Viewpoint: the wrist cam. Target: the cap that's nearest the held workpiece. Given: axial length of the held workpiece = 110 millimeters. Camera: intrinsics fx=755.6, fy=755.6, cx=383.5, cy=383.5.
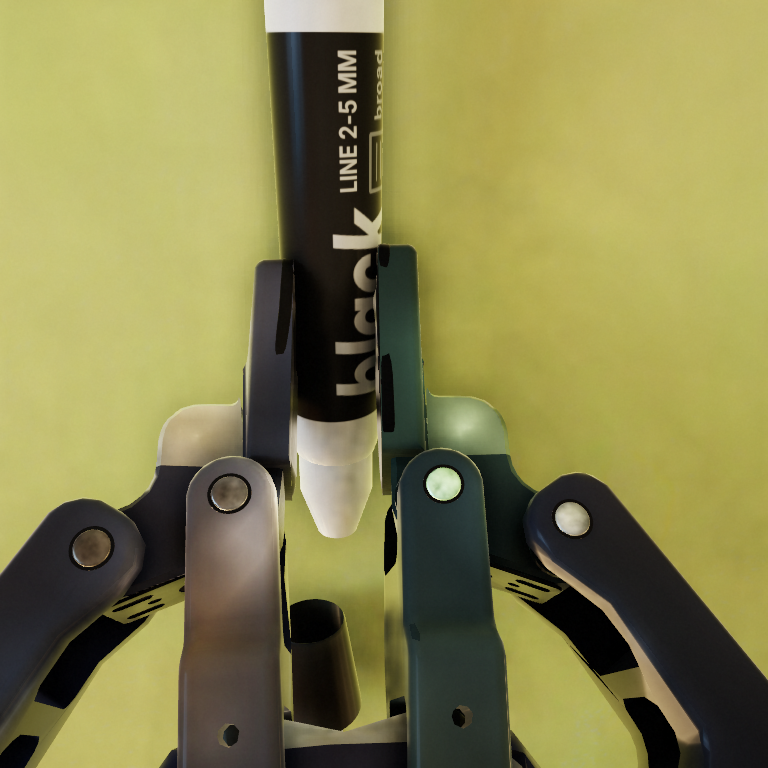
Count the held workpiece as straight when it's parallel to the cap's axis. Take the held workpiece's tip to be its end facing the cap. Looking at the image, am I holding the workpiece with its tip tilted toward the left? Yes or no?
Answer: Yes
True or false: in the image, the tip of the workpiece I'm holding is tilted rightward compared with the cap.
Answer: False
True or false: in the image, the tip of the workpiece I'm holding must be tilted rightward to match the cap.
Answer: True
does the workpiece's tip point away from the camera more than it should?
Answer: yes
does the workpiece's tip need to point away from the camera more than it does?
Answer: no
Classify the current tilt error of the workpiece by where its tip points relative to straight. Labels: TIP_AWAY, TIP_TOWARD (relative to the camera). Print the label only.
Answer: TIP_AWAY
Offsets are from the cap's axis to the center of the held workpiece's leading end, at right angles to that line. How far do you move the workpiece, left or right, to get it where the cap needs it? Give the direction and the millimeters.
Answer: 7.9 mm left
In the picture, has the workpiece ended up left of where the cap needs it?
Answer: No
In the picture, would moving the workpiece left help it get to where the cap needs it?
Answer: Yes
